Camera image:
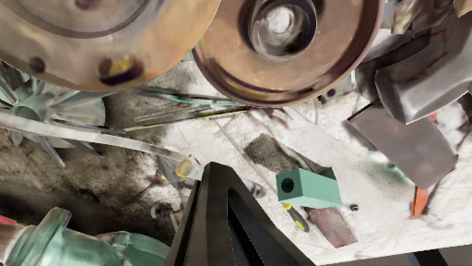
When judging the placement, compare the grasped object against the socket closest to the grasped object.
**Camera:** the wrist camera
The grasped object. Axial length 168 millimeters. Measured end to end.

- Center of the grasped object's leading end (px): (265, 194)
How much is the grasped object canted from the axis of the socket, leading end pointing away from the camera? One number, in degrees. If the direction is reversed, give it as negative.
-6
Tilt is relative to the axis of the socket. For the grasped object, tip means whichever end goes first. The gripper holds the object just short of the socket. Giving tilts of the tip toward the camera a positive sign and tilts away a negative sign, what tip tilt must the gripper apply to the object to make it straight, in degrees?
-6°
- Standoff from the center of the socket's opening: 34.9 mm
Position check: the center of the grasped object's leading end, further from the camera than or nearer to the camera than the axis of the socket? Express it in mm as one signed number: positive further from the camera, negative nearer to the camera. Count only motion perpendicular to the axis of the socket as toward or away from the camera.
-12.1
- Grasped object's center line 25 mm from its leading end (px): (231, 183)
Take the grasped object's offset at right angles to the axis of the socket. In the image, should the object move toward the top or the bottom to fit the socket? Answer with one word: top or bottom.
top
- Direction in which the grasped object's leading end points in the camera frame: [0.76, 0.34, 0.56]
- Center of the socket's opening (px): (287, 185)
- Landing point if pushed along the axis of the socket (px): (300, 200)
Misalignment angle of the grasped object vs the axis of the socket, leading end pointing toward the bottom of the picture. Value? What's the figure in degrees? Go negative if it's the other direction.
4
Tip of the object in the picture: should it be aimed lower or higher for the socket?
higher
